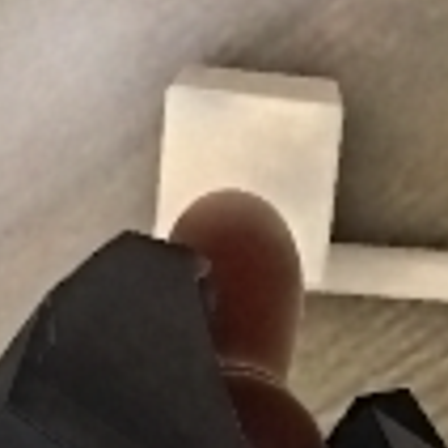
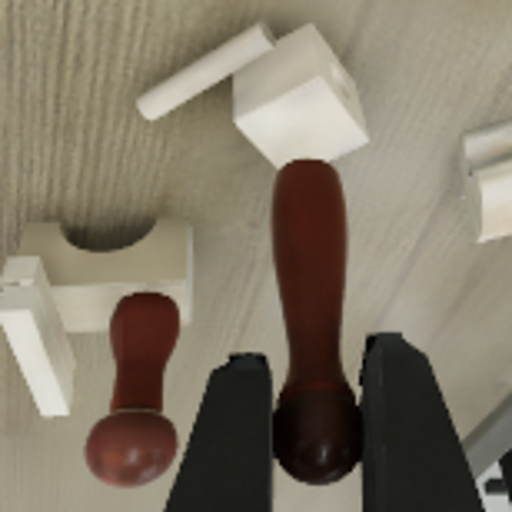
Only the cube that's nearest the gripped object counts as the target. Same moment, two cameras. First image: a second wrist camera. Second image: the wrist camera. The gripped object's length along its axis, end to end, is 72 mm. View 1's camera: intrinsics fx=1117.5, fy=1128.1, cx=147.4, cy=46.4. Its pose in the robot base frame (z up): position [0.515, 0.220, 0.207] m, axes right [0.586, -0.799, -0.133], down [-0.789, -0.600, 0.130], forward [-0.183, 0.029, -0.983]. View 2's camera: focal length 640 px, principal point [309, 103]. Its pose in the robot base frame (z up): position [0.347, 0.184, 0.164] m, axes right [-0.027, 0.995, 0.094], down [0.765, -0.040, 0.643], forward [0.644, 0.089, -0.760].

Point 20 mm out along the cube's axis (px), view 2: [310, 185]
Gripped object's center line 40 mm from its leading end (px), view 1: [230, 363]
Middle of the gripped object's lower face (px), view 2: [307, 179]
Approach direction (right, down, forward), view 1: [0.13, -0.13, 0.98]
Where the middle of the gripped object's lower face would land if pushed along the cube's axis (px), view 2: [300, 126]
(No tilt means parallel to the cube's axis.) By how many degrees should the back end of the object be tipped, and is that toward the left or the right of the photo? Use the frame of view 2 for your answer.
3°, toward the right.
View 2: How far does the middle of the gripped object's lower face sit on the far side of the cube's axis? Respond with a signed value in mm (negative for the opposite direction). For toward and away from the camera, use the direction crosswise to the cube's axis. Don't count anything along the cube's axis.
-3.2
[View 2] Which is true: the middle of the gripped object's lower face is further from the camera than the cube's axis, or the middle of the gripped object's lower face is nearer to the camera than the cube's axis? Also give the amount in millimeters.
Nearer, 3.2 mm
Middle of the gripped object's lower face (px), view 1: [231, 245]
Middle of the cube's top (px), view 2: [303, 133]
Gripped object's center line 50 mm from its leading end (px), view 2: [315, 364]
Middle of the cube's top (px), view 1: [245, 188]
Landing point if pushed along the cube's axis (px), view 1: [238, 206]
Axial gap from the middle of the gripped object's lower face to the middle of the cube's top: 20.6 mm
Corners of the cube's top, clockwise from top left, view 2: [232, 123], [321, 77], [370, 144], [287, 182]
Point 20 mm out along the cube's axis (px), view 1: [238, 223]
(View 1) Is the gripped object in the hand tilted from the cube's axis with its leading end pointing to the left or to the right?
Left
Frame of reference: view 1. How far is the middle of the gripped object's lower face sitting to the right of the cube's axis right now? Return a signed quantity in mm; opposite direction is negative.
-0.5
